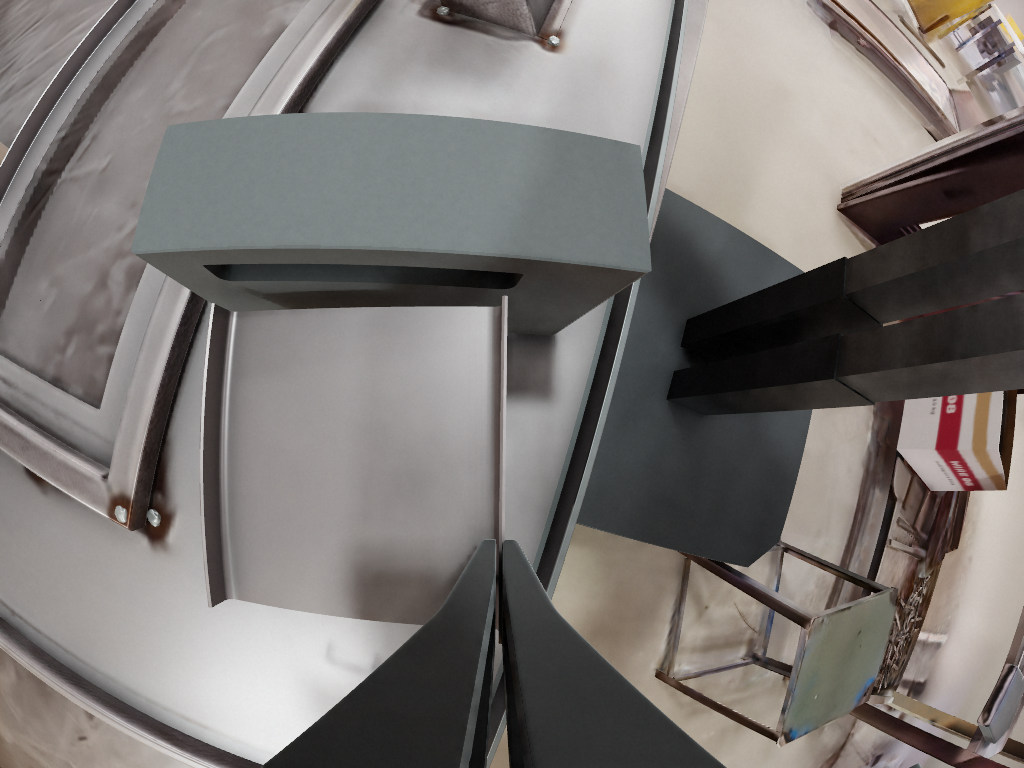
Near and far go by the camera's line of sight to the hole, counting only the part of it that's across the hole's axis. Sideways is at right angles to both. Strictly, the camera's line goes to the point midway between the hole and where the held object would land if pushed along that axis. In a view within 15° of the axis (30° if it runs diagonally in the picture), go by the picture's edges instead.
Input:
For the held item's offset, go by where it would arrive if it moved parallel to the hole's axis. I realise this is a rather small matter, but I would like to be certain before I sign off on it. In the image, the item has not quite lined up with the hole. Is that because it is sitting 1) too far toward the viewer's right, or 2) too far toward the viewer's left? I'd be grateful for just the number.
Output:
2
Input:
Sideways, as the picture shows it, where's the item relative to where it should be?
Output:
Too far left
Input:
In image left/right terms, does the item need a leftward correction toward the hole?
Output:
No
